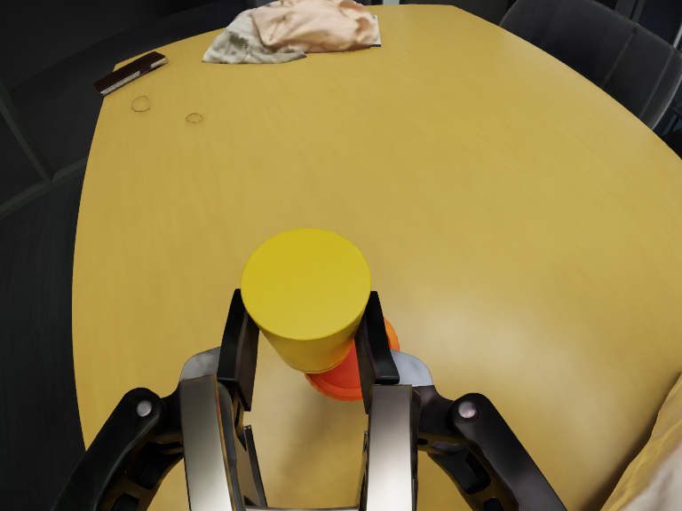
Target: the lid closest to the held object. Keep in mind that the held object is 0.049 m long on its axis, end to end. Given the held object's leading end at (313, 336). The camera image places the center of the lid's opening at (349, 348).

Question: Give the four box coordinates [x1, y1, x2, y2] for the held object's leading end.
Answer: [274, 302, 352, 374]
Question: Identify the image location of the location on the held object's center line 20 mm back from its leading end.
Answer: (310, 317)
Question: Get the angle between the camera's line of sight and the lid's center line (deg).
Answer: 19
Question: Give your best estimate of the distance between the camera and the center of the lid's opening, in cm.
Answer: 16.2 cm
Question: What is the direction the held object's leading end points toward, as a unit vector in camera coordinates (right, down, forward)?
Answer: [-0.02, 0.59, 0.81]
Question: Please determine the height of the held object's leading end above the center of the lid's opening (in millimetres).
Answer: 13.7
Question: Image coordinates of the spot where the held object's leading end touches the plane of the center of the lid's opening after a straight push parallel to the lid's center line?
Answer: (315, 346)
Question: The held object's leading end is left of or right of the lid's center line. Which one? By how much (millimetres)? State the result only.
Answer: 16.5 mm left
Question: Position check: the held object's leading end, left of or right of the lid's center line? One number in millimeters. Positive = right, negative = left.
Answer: -16.5
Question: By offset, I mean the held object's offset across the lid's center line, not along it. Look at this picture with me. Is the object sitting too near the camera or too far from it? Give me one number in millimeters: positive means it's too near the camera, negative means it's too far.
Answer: -1.7 mm
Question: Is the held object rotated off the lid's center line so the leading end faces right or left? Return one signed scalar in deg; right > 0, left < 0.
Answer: -1
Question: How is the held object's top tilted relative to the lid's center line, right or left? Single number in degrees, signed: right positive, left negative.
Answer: 1
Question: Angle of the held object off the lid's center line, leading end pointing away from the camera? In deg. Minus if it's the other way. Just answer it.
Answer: -1
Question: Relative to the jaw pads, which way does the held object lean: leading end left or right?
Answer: Right
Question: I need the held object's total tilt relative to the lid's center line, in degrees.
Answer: 2
